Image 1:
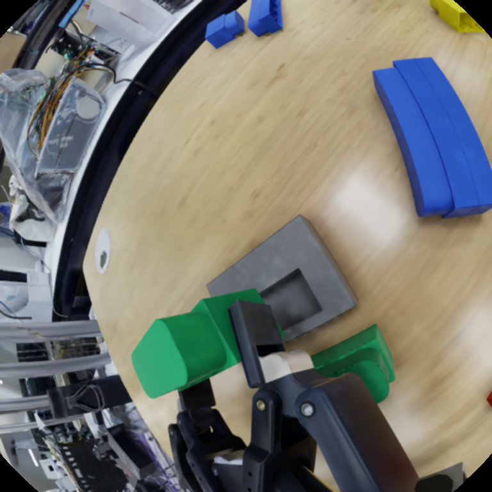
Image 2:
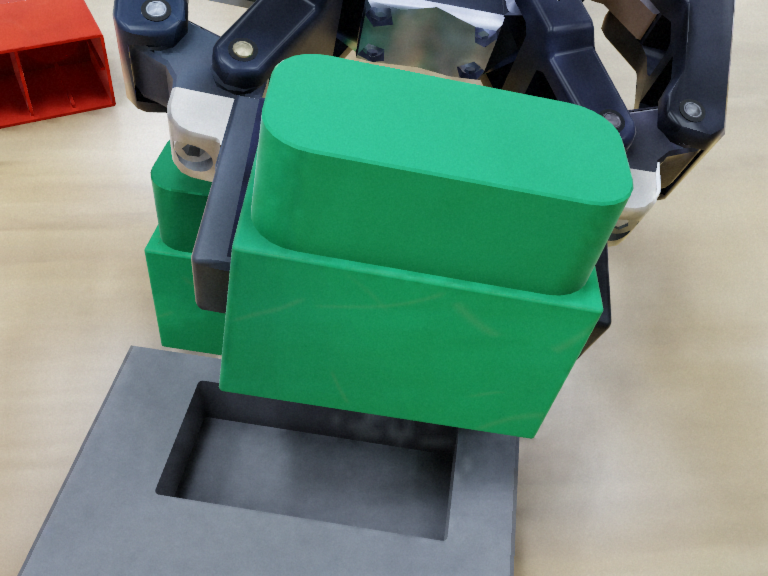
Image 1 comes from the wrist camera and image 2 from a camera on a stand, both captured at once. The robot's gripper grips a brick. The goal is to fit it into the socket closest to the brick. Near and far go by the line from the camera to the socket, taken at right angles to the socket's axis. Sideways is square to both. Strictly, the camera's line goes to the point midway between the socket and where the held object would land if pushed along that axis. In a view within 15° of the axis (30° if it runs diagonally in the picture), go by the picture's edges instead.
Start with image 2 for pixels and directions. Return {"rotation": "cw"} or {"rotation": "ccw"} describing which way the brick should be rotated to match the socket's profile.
{"rotation": "cw"}

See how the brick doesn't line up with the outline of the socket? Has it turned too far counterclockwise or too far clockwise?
counterclockwise

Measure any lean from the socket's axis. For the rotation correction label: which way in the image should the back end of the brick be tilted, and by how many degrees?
Left, 8°

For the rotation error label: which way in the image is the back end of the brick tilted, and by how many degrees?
Right, 8°

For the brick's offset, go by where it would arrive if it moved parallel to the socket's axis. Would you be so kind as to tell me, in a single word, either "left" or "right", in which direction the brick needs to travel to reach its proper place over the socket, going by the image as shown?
left

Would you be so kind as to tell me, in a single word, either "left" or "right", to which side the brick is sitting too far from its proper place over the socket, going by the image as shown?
right

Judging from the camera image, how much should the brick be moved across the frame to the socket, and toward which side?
14.1 mm toward the left

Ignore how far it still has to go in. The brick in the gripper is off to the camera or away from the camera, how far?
Away from the camera, 2.8 mm.

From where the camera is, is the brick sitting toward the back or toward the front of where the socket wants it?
back

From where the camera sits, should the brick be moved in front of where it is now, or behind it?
in front
